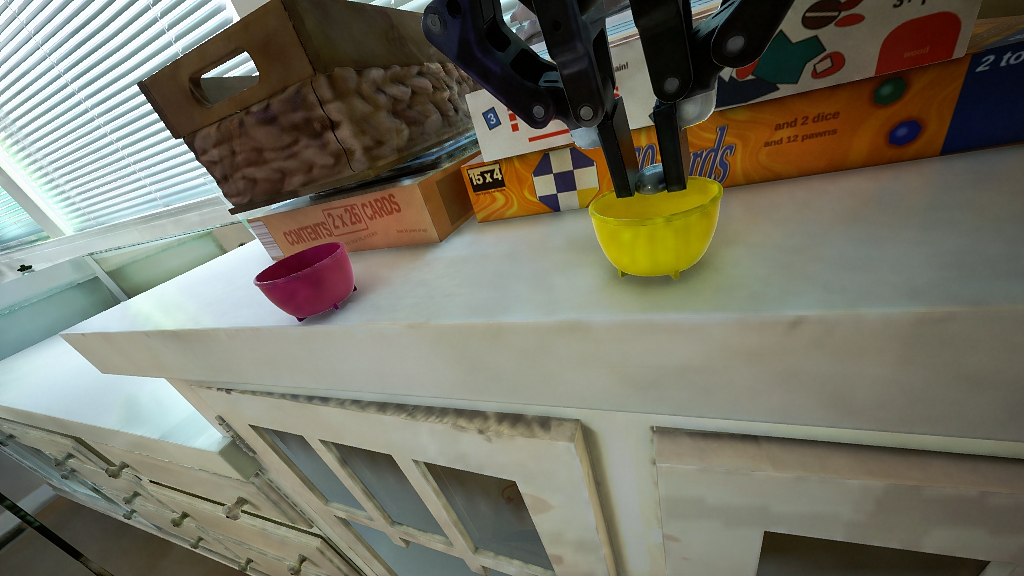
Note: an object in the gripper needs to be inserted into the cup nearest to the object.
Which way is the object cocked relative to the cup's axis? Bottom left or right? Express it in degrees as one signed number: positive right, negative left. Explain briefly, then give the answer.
Bottom at (655, 185)
10 mm back along its center line: (651, 167)
If it were straight, that would be at (654, 163)
The difference has a component of 3.0 px left
At about 2.45 px/mm, that's 3.0 / 2.45 = 1.2 mm
Its top leans asin(1.2 / 10) = 7° that way, so its bottom points right
So: 7
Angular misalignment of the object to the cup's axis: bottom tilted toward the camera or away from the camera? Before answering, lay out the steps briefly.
If it were straight, the object would be seen about 73° from end-on
It's seen about 55° from end-on
Its top leans 73 - 55 = 18° toward the camera, so its bottom points away from the camera
So: away
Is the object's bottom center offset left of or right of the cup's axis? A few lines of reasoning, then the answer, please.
Bottom at (655, 185), cup at (650, 196)
Gap along the axis ≈ 5.0 mm
Pushed straight in, it lands at (656, 195)
Its miss has a component of 5.4 px right
Scale that way ≈ 2.31 px/mm
Offset = 5.4 / 2.31 = 2.3 mm
So: right
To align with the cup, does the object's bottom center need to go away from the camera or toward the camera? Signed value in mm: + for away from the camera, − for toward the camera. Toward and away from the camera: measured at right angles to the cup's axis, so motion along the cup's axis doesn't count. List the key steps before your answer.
Bottom at (655, 185), cup at (650, 196)
Gap along the axis ≈ 5.0 mm
Pushed straight in, it lands at (656, 195)
Its miss has a component of 0.4 px toward the camera
Scale that way ≈ 0.7 px/mm
Offset = 0.4 / 0.7 = 0.6 mm
So: 0.6
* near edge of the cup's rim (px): (651, 218)
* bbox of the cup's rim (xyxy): [593, 176, 716, 219]
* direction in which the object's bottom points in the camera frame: [0.45, 0.63, 0.64]
